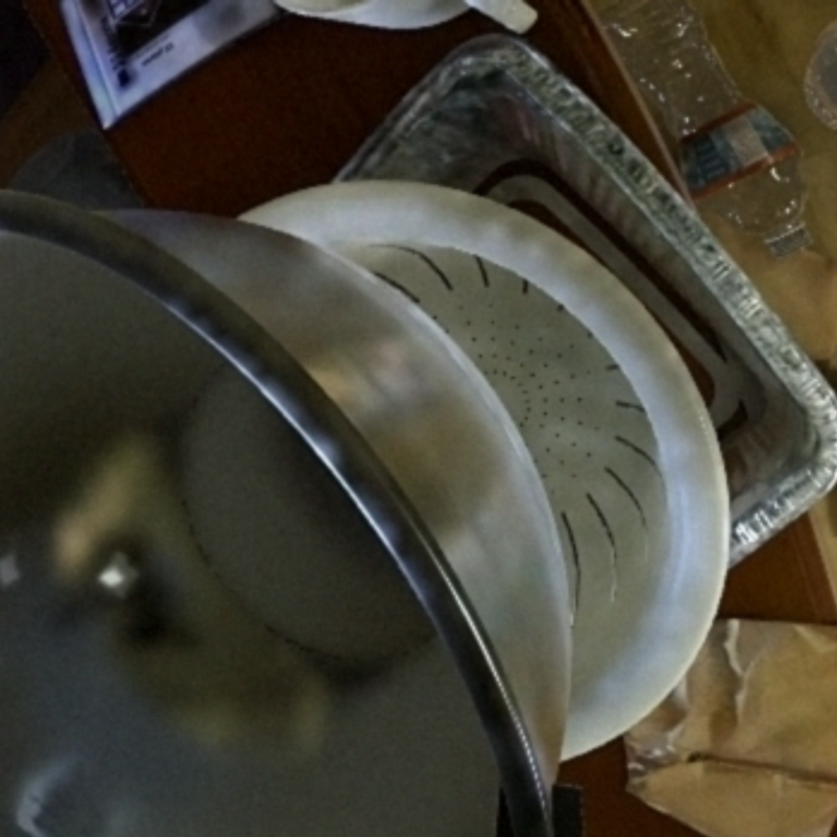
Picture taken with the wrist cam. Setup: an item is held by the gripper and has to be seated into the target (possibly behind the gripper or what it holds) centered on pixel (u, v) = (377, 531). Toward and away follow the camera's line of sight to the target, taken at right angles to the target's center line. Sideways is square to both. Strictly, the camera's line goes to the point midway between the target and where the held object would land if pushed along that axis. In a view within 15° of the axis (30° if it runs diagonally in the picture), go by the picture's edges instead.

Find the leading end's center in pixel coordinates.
(317, 509)
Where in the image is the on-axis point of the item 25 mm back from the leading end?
(279, 540)
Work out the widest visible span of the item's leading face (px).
355
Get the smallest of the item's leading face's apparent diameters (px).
285
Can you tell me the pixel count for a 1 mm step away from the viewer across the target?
2.0
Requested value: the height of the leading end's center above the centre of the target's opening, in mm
22.2
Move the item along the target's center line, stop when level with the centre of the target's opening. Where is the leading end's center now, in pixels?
(344, 483)
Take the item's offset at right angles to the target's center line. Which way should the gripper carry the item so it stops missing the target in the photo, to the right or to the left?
It should carry it to the right.
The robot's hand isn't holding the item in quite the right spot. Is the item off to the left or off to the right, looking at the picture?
It's off to the left.
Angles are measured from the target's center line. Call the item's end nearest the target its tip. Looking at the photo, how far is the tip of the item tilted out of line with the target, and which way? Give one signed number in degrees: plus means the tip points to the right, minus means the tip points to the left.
4°
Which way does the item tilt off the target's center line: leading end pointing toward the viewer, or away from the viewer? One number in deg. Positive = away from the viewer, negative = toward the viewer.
1
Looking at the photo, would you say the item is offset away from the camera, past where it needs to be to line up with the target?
No
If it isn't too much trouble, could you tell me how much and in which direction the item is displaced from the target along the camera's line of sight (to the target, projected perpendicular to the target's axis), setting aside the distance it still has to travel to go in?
6.2 mm toward the camera
